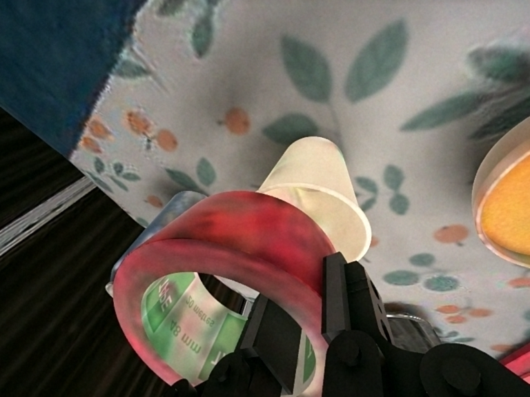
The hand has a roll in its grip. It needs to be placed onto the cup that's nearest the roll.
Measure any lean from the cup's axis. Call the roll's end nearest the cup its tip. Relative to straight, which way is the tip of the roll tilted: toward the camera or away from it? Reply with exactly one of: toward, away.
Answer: away
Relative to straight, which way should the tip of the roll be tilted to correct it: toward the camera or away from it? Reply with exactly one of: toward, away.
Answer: toward
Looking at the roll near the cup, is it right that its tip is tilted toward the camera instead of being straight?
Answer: No
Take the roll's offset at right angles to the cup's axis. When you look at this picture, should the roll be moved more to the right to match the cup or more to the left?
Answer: right
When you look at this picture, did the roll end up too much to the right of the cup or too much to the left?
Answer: left
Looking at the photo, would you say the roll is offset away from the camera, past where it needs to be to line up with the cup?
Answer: Yes
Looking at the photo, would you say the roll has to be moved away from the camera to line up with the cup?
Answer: No
